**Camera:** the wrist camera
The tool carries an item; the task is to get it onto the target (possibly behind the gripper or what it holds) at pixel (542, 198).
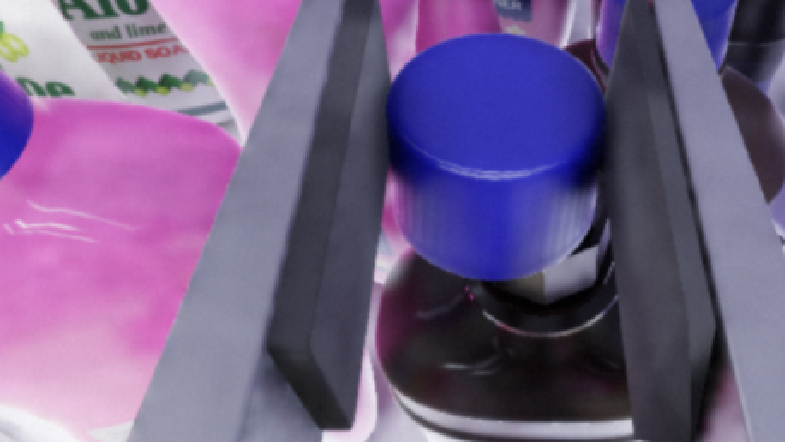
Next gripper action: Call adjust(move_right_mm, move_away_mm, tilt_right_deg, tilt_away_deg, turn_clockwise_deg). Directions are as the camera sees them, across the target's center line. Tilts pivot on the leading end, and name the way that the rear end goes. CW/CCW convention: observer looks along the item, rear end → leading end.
adjust(7.2, 5.2, -5, -8, 0)
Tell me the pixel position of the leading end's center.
[494, 194]
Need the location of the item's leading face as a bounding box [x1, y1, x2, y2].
[392, 124, 594, 281]
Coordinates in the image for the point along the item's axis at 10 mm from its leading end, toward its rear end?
[495, 145]
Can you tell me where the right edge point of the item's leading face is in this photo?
[593, 193]
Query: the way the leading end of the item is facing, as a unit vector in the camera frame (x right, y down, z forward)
[-0.04, 0.73, 0.68]
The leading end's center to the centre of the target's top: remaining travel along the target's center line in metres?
0.010 m
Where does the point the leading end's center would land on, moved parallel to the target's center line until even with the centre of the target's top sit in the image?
[498, 230]
